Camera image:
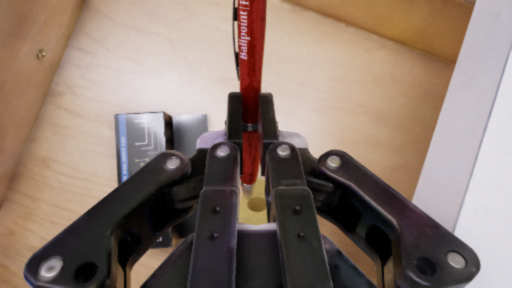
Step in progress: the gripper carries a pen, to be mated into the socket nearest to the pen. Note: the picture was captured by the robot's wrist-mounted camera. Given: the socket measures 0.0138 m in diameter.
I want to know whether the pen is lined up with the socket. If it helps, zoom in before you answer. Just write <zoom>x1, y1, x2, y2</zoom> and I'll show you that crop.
<zoom>200, 130, 310, 240</zoom>
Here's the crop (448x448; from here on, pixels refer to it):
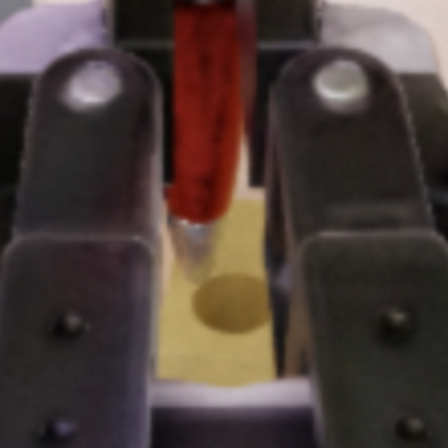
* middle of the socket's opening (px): (234, 302)
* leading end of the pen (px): (197, 277)
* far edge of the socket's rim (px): (234, 273)
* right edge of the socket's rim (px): (278, 303)
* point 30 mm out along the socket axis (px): (238, 148)
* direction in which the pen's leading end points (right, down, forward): [-0.03, 0.83, 0.56]
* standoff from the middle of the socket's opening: 7.6 mm
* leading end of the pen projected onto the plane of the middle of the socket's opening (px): (196, 314)
